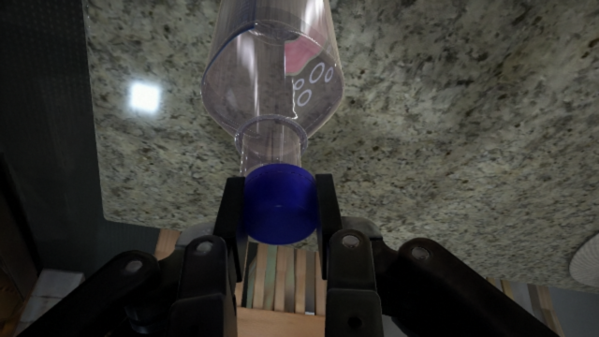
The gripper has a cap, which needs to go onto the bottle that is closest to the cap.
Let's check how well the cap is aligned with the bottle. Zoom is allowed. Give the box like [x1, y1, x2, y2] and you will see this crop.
[190, 120, 360, 290]
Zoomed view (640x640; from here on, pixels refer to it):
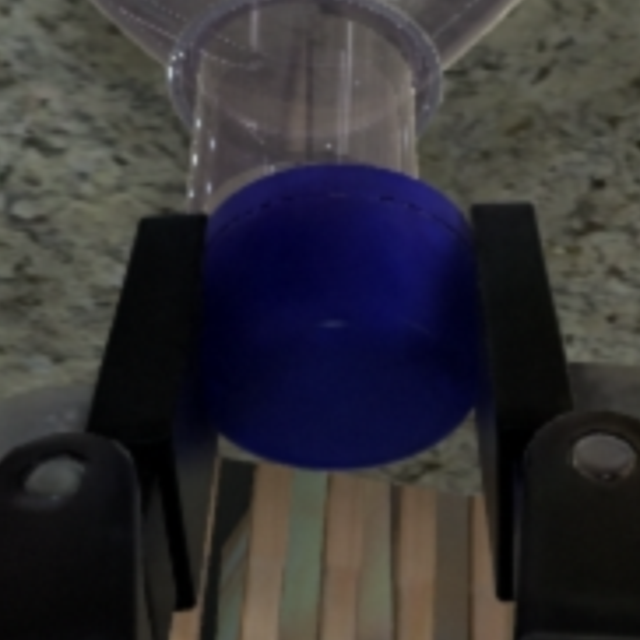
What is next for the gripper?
Move the cap 0.38 cm left and 0.27 cm to the near side. Then guide it straight on.
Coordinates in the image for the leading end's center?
(337,253)
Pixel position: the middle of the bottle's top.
(302,227)
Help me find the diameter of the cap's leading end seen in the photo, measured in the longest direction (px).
275 px
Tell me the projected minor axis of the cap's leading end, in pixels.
169 px
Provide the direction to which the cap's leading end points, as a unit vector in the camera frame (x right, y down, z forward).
[-0.04, -0.75, 0.66]
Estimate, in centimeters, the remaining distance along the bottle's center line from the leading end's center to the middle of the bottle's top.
0.15 cm
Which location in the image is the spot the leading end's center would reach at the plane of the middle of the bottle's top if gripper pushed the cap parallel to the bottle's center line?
(337,242)
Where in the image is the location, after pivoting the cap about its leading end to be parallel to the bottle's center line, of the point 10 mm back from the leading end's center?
(337,330)
